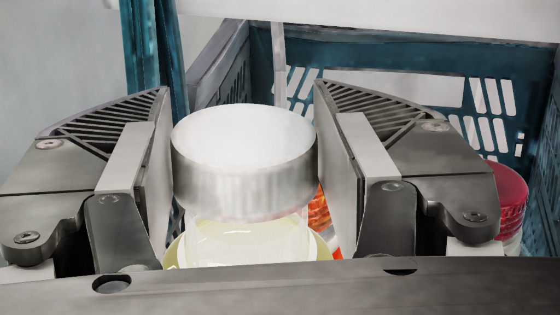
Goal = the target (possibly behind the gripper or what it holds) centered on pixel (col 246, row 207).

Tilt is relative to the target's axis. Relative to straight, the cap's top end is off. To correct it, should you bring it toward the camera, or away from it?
toward
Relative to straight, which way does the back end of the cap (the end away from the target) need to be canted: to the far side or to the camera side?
Camera side
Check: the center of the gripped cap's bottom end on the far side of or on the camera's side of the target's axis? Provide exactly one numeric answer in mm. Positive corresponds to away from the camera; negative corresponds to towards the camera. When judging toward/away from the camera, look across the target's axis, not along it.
4
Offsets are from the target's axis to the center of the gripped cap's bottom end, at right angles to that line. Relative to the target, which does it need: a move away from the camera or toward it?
toward
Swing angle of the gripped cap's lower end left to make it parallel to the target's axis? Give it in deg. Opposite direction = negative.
0
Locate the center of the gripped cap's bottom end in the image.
(245, 184)
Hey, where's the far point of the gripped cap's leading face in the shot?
(245, 150)
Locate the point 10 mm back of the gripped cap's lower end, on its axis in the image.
(244, 151)
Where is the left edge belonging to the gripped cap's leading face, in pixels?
(171, 186)
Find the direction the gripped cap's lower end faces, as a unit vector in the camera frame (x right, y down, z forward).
[0.00, 0.89, 0.46]
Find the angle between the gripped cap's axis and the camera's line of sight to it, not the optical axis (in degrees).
60
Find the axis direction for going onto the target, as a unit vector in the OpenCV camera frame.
[-0.01, 0.83, 0.55]
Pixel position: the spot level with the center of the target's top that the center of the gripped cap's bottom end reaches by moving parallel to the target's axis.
(246, 199)
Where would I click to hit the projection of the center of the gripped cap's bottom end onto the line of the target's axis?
(246, 192)
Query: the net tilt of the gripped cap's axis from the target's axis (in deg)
6
